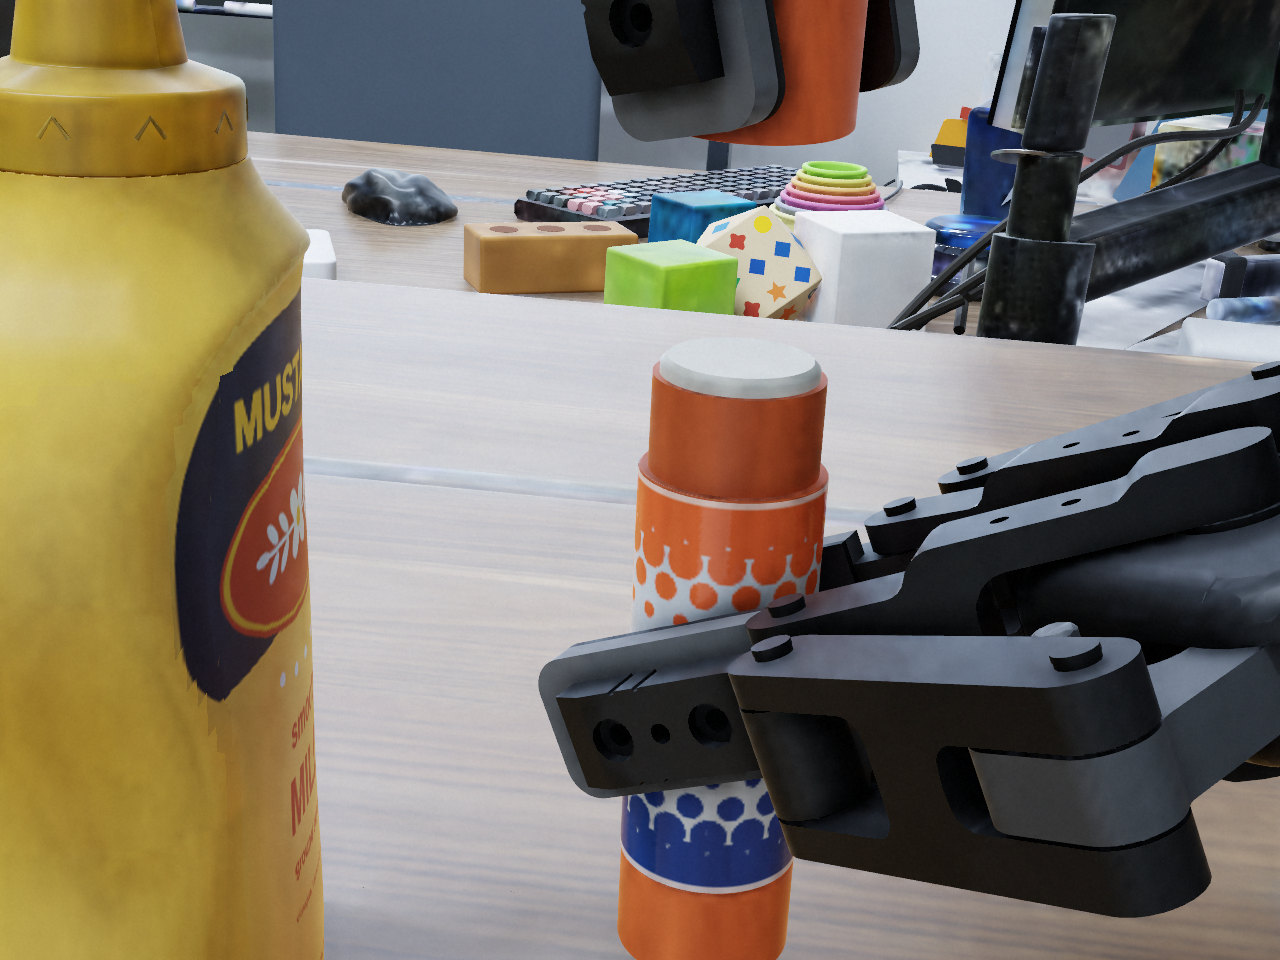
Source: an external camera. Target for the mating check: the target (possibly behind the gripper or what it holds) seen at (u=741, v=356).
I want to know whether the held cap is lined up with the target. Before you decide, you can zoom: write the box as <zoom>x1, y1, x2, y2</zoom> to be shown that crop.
<zoom>530, 0, 920, 390</zoom>
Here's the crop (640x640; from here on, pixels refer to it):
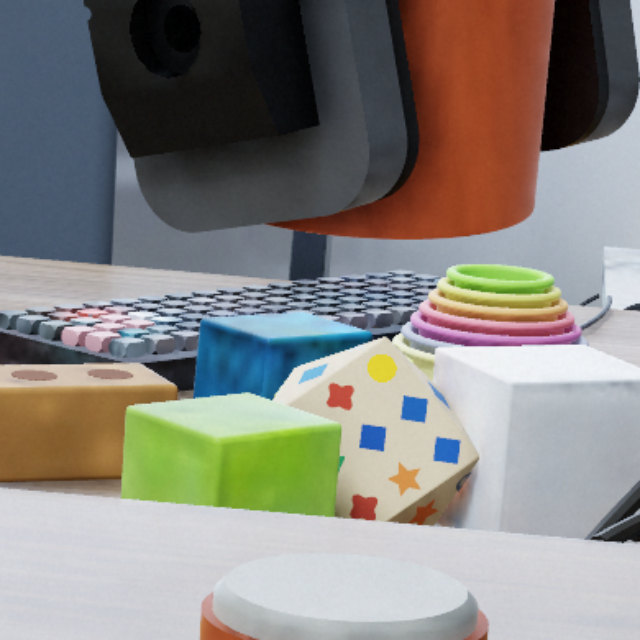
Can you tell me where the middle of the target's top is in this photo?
(347, 584)
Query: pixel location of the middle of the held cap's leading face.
(365, 197)
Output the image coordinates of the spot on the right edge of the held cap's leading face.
(534, 208)
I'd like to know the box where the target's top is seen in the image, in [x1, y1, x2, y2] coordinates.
[215, 549, 480, 622]
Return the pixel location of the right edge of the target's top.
(481, 594)
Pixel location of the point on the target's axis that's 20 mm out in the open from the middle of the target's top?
(365, 353)
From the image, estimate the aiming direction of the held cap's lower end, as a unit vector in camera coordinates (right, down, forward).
[-0.05, 0.90, 0.43]
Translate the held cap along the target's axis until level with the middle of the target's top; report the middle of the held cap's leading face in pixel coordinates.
(336, 588)
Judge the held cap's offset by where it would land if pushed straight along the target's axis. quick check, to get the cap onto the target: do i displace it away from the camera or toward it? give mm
away from the camera, 1 mm
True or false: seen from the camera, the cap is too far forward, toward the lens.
True
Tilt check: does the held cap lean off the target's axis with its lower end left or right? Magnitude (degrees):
0 deg
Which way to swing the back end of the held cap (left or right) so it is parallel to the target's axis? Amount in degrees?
0 deg
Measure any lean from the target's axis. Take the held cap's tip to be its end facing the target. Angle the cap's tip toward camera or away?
toward
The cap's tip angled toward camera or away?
away
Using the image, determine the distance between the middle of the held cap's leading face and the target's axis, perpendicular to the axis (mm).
2 mm
